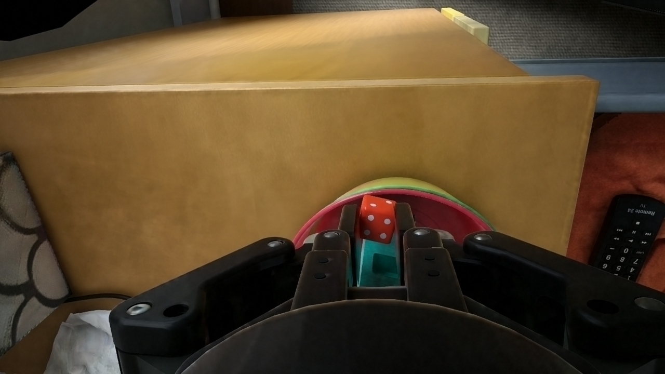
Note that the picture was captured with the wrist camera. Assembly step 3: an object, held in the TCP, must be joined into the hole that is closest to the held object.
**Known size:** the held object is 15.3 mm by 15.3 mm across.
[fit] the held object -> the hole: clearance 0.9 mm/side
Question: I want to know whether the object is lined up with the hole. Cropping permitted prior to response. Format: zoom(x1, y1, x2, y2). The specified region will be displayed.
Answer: zoom(280, 180, 410, 310)
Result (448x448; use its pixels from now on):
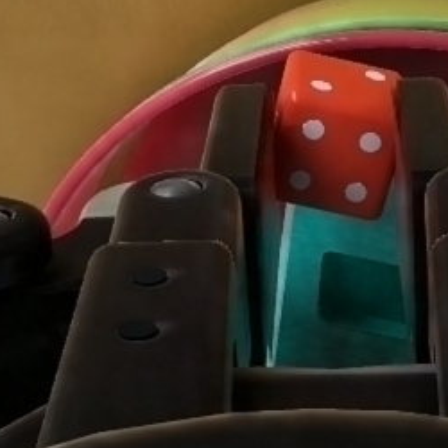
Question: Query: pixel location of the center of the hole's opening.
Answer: (382, 296)
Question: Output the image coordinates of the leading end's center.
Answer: (319, 186)
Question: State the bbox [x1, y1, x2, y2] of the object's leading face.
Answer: [259, 147, 379, 228]
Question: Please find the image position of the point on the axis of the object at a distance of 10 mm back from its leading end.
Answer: (338, 117)
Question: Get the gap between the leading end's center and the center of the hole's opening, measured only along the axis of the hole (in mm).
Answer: 15.7
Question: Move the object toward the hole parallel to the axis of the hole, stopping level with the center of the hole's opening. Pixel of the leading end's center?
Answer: (295, 287)
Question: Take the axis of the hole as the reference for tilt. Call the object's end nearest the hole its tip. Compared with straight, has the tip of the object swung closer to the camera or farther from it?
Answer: closer
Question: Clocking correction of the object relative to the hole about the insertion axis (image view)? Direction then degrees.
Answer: CW 3 deg
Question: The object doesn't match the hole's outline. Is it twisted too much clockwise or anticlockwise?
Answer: anticlockwise
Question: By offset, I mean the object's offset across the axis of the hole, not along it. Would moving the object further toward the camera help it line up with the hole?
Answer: No
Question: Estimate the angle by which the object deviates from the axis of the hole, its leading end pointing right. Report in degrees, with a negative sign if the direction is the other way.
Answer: -2
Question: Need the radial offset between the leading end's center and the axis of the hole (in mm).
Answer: 11.8
